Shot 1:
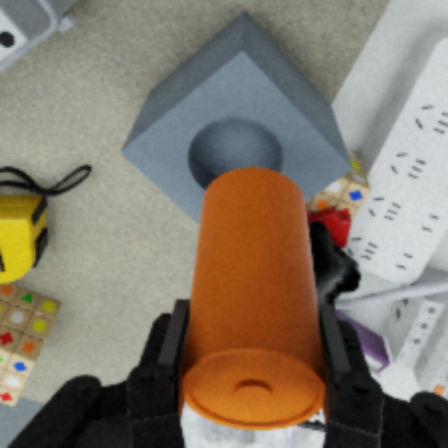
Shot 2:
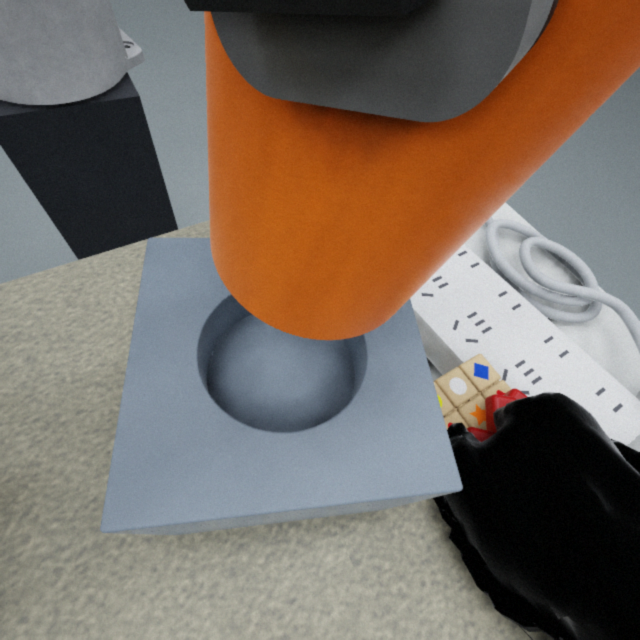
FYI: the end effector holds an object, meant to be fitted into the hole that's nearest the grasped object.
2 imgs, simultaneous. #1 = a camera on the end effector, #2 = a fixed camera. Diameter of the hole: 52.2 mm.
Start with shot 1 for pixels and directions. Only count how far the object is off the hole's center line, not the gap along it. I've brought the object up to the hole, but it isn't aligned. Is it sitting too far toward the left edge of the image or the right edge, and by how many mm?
The right edge, 9.8 mm

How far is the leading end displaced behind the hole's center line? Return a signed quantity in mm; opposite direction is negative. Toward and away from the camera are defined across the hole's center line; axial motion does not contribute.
-0.2

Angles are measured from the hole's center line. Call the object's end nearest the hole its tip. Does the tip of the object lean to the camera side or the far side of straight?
It leans to the camera side, by 9°.
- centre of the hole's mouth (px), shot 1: [235, 160]
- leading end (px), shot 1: [253, 205]
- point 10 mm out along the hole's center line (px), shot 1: [234, 171]
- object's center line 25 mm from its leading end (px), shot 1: [253, 249]
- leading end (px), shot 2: [316, 246]
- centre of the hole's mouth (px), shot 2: [284, 346]
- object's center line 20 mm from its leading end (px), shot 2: [341, 184]
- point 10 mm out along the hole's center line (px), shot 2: [286, 331]
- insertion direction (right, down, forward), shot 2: [-0.12, 0.51, 0.85]
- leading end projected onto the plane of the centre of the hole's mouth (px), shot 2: [303, 325]
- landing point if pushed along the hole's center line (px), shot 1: [253, 161]
